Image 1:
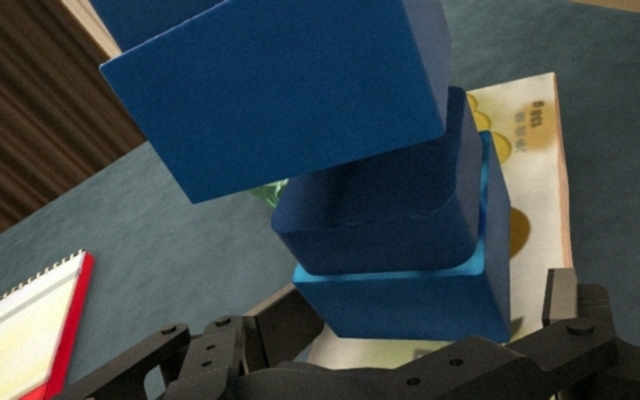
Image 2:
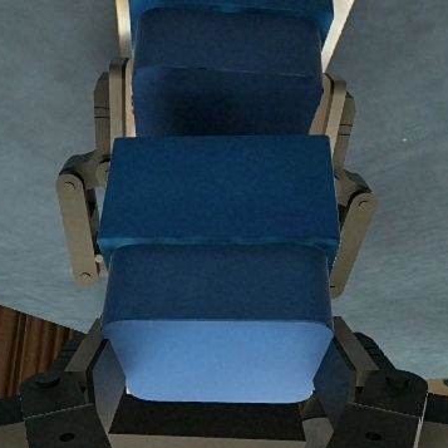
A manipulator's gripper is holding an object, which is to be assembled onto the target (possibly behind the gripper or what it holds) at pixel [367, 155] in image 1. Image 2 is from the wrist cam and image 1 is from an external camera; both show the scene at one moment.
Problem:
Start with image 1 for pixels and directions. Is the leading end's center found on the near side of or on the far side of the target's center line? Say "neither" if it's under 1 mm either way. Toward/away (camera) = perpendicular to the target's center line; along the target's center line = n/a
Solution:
near side

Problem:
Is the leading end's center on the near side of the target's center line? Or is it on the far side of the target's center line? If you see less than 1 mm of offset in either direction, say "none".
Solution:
near side

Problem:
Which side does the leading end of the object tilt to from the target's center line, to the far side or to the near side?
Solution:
near side

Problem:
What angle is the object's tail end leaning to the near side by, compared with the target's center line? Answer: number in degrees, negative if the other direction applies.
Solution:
-9

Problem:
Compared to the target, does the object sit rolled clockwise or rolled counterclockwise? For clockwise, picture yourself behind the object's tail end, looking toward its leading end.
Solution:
counterclockwise

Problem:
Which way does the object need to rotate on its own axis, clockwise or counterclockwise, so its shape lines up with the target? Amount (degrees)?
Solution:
6° clockwise

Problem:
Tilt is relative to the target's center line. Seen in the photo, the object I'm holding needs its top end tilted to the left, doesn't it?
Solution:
Yes
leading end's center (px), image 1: (332, 113)
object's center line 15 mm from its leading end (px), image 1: (309, 62)
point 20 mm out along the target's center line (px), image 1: (341, 104)
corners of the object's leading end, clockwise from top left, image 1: (274, 101), (451, 36), (445, 136), (190, 205)
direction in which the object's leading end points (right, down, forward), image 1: [0.41, 0.79, 0.45]
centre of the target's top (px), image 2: (221, 135)
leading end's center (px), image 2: (221, 207)
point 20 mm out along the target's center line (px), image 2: (220, 185)
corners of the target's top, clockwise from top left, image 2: (127, 62), (331, 76), (288, 187), (139, 178)
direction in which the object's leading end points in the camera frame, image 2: [0.03, -0.87, 0.50]
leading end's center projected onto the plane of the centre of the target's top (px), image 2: (222, 151)
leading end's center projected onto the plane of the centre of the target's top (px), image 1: (365, 173)

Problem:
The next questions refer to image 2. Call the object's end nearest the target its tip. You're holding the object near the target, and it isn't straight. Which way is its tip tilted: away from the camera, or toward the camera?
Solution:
away

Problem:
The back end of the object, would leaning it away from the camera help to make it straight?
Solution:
Yes
